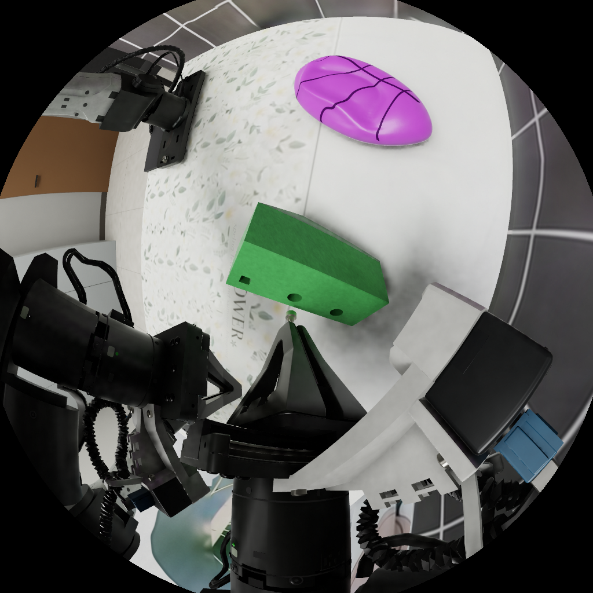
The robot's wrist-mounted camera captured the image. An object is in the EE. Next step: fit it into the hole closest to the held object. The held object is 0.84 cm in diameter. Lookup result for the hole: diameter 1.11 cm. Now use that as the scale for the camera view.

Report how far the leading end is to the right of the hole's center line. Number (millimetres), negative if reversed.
-1.7
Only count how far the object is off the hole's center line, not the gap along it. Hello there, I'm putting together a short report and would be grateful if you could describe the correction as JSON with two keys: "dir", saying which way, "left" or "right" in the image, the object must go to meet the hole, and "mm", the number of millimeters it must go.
{"dir": "right", "mm": 1.7}
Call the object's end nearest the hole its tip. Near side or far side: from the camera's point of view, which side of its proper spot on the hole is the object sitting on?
Far side
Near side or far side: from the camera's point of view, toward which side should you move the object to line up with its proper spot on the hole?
Near side
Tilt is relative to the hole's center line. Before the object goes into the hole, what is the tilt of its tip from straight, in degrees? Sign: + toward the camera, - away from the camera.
-13°
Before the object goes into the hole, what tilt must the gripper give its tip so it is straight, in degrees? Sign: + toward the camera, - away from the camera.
+13°
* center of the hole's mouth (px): (294, 297)
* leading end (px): (291, 314)
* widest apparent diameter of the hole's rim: 15 px
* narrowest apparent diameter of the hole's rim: 8 px
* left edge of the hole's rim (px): (287, 297)
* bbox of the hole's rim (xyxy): [287, 293, 301, 301]
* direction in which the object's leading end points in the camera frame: [-0.01, -0.67, 0.74]
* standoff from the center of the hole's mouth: 8.9 mm
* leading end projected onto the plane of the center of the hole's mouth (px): (291, 304)
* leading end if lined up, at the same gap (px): (293, 307)
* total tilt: 13°
